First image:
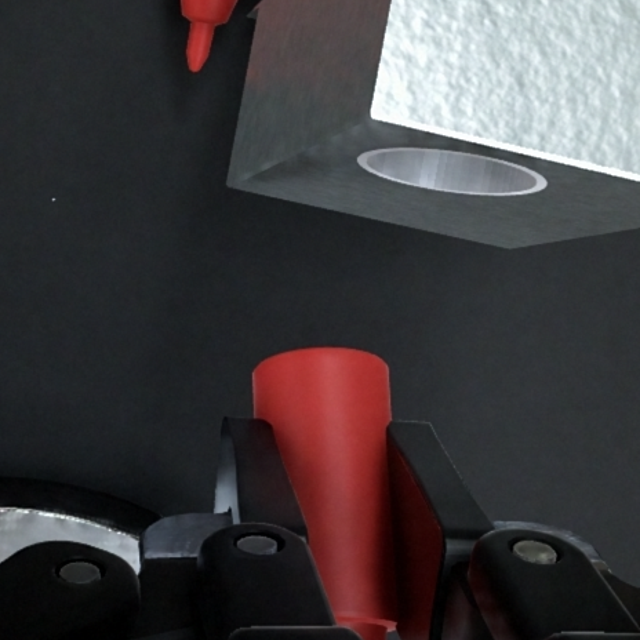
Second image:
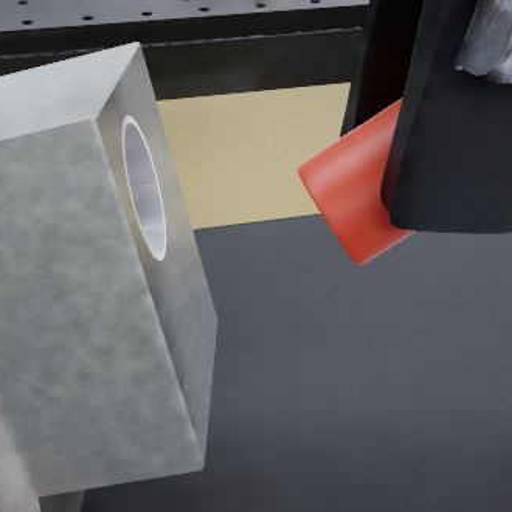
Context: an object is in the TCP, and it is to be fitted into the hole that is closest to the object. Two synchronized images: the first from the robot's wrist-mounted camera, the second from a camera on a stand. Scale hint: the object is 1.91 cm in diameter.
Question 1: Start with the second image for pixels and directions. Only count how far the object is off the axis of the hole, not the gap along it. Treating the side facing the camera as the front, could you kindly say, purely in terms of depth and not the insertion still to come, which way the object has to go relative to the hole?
Toward the back
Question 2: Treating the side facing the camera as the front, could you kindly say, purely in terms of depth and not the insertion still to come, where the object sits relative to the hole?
In front of it
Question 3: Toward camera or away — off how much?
7.1 mm toward the camera.
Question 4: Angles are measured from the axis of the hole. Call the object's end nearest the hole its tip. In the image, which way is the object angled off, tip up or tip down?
Tip down
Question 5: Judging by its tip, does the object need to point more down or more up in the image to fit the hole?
up
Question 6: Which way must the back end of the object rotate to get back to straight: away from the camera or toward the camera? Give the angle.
Away from the camera, 2°
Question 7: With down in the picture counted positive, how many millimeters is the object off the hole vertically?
11.2 mm
